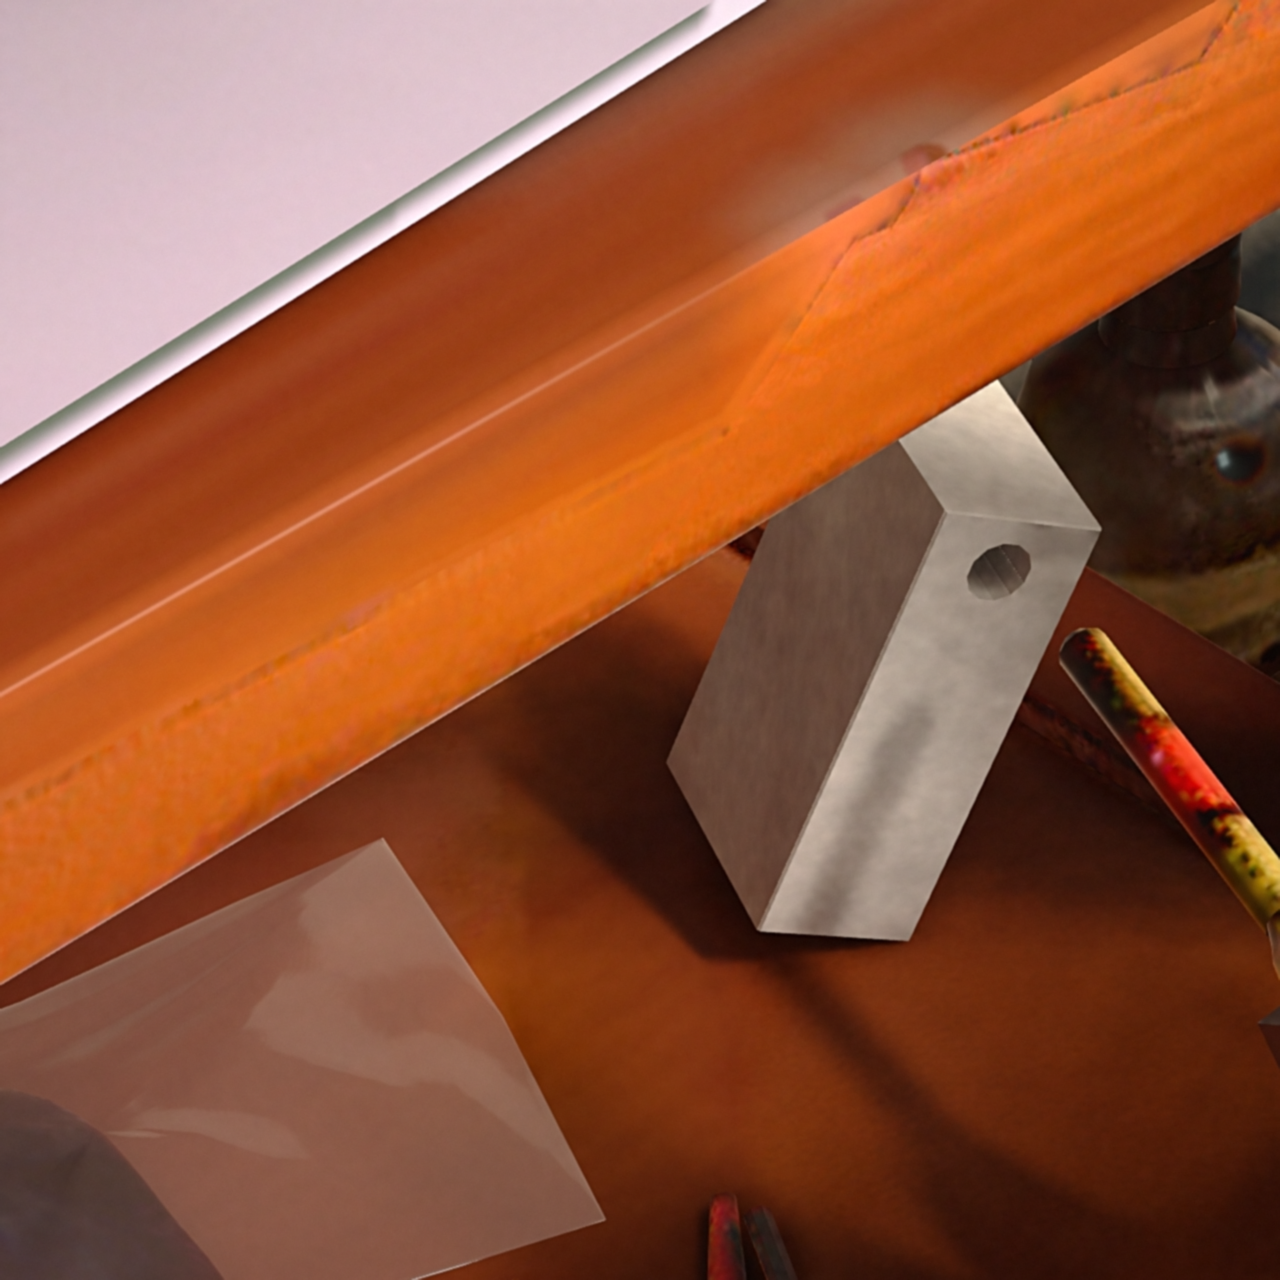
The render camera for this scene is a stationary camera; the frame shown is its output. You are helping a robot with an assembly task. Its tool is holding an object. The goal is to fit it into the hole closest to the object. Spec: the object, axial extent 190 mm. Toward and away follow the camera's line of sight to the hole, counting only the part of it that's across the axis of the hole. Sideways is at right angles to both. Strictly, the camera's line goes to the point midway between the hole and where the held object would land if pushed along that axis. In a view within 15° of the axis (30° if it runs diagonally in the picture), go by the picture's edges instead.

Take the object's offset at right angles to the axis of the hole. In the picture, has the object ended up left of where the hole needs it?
No

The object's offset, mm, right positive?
4 mm

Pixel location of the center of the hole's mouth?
(999, 572)

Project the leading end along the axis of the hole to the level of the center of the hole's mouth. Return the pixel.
(1018, 554)

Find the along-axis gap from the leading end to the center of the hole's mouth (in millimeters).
20 mm

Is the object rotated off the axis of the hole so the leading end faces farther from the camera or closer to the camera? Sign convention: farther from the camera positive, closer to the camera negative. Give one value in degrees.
-8

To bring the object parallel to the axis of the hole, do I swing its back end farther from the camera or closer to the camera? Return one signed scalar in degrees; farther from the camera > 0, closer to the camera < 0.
-8

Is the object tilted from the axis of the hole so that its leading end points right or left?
Left

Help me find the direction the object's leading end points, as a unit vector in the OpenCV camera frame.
[-0.43, -0.64, 0.64]

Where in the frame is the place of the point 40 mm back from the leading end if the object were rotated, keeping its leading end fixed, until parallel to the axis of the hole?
(1201, 827)

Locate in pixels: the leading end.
(1076, 641)

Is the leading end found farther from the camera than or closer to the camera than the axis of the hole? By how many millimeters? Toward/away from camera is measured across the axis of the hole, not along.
Closer, 1 mm

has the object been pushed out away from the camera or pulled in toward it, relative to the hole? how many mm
pulled in toward the camera, 1 mm

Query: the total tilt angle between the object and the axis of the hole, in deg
8°
